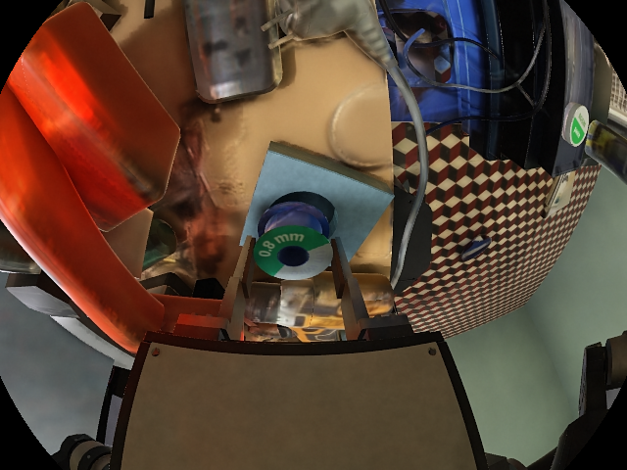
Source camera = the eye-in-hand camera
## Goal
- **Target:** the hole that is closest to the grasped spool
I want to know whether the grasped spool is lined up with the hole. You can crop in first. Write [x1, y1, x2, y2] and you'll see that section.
[240, 150, 380, 290]
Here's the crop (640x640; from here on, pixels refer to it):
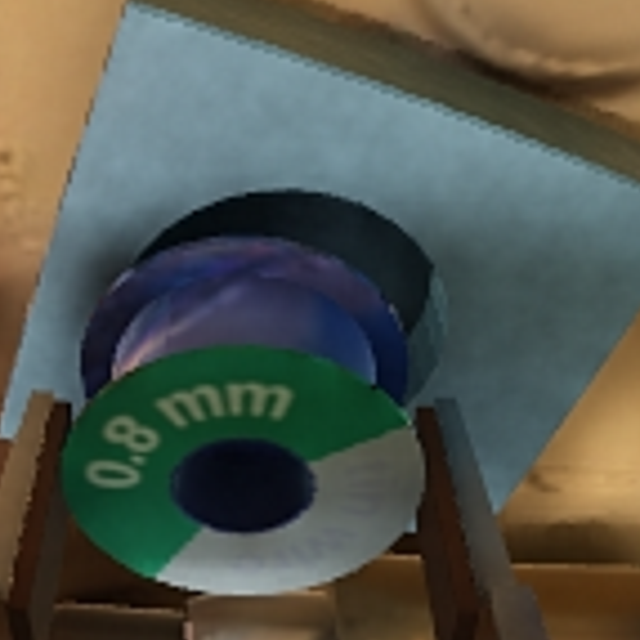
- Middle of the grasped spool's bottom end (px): (244, 369)
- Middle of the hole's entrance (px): (281, 334)
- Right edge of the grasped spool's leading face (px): (408, 364)
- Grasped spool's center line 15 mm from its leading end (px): (243, 432)
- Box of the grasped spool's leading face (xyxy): [81, 236, 408, 478]
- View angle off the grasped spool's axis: 42.5 degrees
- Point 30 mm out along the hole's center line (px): (290, 454)
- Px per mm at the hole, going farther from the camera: 4.5
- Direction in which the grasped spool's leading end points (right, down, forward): [-0.05, -0.69, 0.72]
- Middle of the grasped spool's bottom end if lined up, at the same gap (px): (282, 356)
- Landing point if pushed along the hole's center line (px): (243, 347)
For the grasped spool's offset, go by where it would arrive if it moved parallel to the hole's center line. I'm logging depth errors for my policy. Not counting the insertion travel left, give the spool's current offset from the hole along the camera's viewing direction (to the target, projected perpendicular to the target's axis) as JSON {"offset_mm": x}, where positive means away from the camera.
{"offset_mm": 2}
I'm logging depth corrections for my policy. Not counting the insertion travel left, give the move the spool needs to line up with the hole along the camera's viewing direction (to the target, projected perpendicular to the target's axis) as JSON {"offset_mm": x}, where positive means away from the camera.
{"offset_mm": -2}
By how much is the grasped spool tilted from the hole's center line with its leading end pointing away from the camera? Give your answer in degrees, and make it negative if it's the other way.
-2.9
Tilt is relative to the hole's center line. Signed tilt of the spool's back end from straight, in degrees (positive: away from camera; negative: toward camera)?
+2.9°
